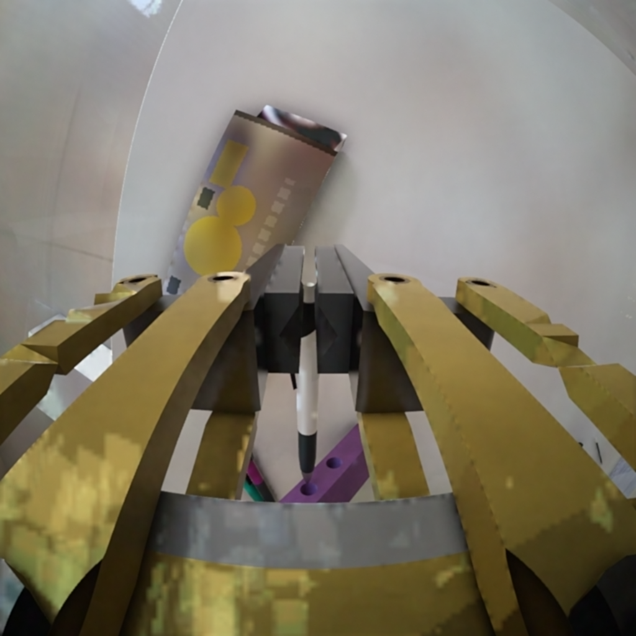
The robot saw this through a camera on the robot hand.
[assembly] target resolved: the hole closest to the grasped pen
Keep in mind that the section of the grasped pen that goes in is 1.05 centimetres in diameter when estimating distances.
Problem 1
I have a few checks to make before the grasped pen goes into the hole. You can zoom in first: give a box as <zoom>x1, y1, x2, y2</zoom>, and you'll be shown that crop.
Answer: <zoom>270, 420, 370, 520</zoom>
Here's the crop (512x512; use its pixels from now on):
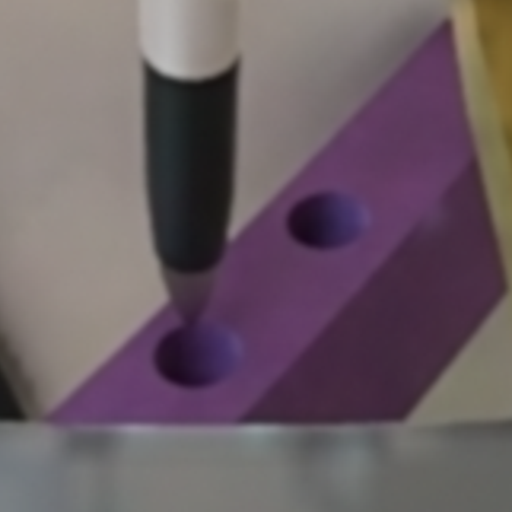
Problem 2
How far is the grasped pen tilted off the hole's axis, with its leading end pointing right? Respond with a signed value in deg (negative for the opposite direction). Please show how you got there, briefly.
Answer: Leading end at (189, 321)
50 mm back along its center line: (191, 72)
If it were straight, that would be at (138, 38)
The difference has a component of 45.5 px right
At about 8.97 px/mm, that's 45.5 / 8.97 = 5.1 mm
Its rear end leans asin(5.1 / 50) = 6° that way, so its leading end points left
Answer: -6
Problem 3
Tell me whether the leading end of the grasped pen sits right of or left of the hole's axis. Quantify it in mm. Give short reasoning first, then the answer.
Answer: Leading end at (189, 321), hole at (197, 354)
Gap along the axis ≈ 7.0 mm
Pushed straight in, it lands at (195, 354)
Its miss has a component of 1.2 px left
Scale that way ≈ 7.51 px/mm
Offset = 1.2 / 7.51 = 0.2 mm
Answer: left, 0.2 mm
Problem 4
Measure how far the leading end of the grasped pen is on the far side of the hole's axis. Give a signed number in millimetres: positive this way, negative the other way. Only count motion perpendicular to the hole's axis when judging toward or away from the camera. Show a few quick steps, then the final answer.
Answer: Leading end at (189, 321), hole at (197, 354)
Gap along the axis ≈ 7.0 mm
Pushed straight in, it lands at (195, 354)
Its miss has a component of 0.6 px away from the camera
Scale that way ≈ 5.51 px/mm
Offset = 0.6 / 5.51 = 0.1 mm
Answer: 0.1
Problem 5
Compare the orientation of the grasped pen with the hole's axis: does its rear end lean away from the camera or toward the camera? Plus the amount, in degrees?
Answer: toward, 8°
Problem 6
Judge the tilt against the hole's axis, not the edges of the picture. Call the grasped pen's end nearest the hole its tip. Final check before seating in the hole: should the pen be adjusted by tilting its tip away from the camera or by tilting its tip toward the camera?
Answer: It should be adjusted by tilting its tip 8° toward the camera.
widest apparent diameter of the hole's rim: 89 px
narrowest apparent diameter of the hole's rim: 65 px
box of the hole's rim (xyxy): [152, 322, 241, 388]
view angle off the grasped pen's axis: 34°
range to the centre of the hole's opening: 22.9 cm
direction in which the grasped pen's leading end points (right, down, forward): [-0.03, 0.89, 0.45]
